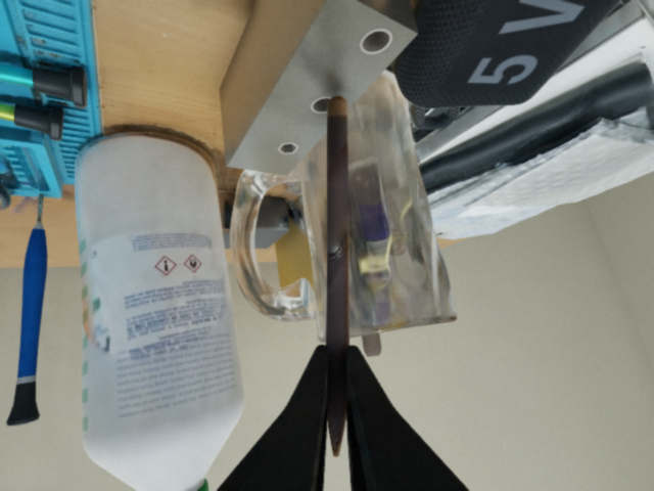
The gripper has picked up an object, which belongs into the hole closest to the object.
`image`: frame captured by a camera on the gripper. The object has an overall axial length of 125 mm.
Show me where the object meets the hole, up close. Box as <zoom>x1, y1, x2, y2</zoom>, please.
<zoom>280, 50, 390, 160</zoom>
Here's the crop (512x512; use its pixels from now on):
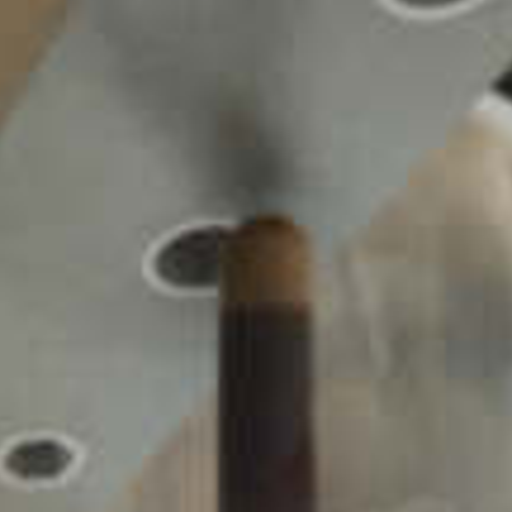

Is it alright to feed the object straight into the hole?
No. Swing the object's tail end 10 degrees right, pivoting on its leading end. Shift the object 5.6 mm left and 4.6 mm away from the camera. Then slide it straight in.

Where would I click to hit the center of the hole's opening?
(203, 257)

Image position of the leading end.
(266, 235)

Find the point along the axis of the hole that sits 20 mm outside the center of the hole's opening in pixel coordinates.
(239, 456)

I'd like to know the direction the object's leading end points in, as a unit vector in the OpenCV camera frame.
[0.01, -0.97, 0.25]

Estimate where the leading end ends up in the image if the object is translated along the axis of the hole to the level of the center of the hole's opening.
(260, 207)

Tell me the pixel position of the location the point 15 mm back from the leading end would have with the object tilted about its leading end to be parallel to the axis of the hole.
(296, 389)

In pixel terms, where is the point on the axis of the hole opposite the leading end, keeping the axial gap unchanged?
(208, 285)
